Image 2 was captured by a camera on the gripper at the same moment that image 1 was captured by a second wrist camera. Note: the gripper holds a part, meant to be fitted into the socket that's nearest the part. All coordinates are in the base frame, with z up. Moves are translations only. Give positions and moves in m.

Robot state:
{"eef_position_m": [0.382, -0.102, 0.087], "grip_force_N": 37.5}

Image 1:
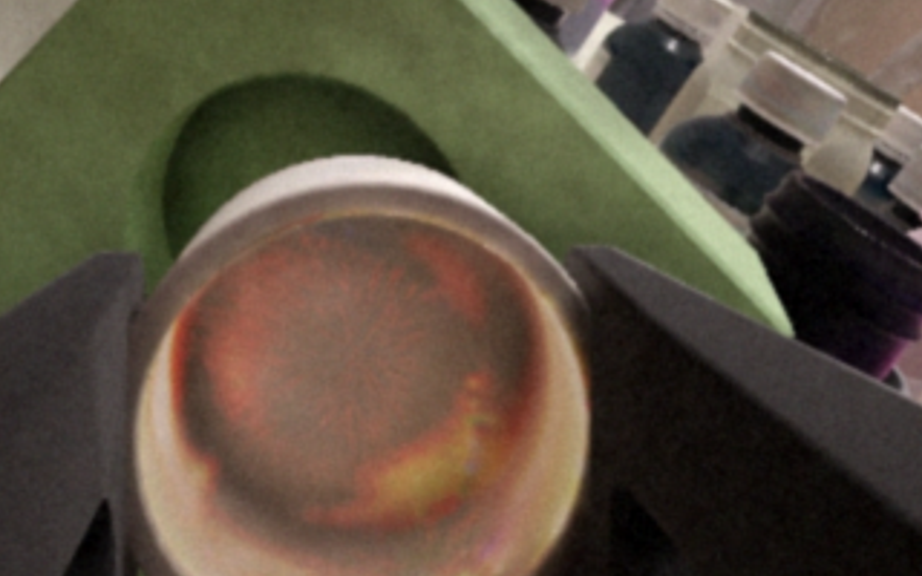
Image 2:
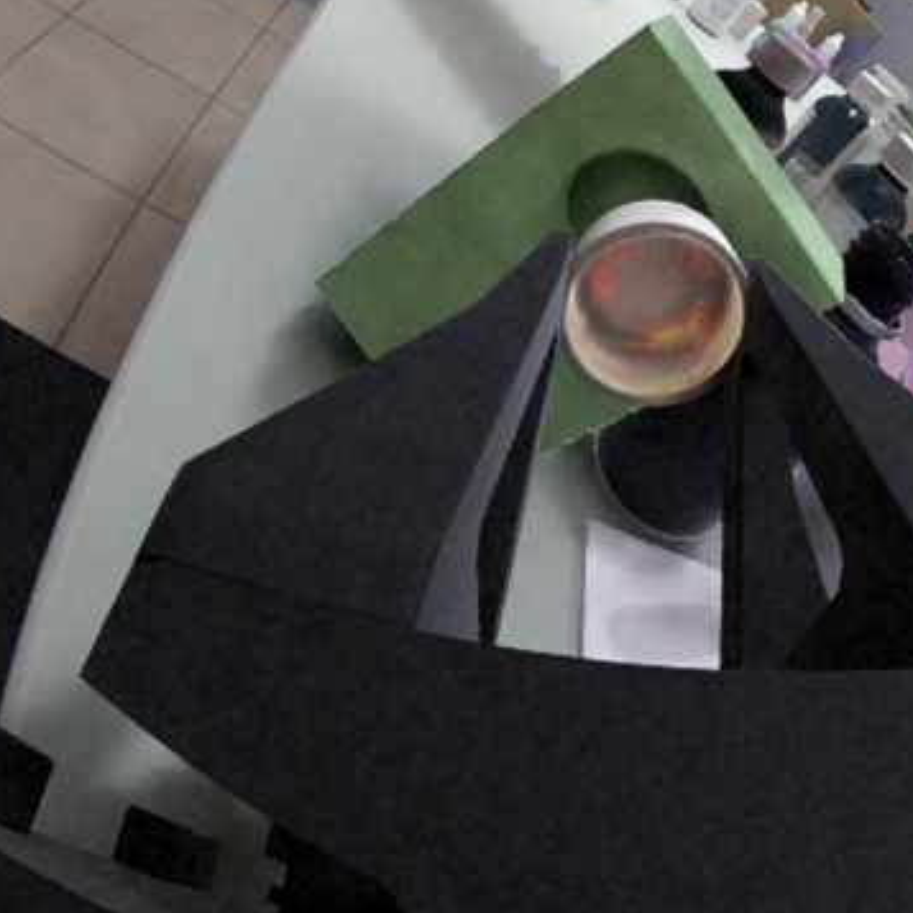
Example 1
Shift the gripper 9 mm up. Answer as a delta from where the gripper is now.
[0.000, 0.000, 0.009]
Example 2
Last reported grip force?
37.5 N
